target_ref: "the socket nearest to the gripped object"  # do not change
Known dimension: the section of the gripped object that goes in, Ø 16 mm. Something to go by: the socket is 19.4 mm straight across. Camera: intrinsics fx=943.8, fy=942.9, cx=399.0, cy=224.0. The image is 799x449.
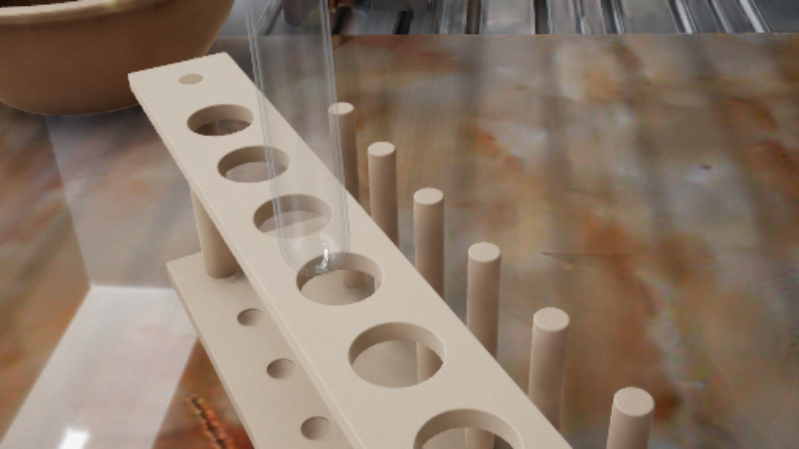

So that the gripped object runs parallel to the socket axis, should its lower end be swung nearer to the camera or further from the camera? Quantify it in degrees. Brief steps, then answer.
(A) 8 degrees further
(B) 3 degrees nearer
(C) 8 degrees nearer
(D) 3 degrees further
If it were straight, the gripped object would be seen about 53° from end-on
It's seen about 56° from end-on
Its upper end leans 56 - 53 = 3° further from the camera, so its lower end points nearer to the camera
=> D
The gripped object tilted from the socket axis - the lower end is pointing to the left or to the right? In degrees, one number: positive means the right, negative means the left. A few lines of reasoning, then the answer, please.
Lower end at [318, 270]
50 mm back along its center line: [293, 64]
If it were straight, that would be at [298, 69]
The difference has a component of 4.9 px to the left
At about 5.06 px/mm, that's 4.9 / 5.06 = 1.0 mm
Its upper end leans asin(1.0 / 50) = 1° that way, so its lower end points to the right
=> 1
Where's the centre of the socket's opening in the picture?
[340, 277]
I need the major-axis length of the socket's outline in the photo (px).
86 px
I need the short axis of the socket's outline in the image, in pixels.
53 px
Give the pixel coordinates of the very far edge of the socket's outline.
[337, 251]
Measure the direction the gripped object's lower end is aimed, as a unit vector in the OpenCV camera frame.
[0.05, 0.85, 0.53]
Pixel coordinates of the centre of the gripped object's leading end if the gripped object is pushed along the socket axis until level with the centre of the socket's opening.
[318, 275]
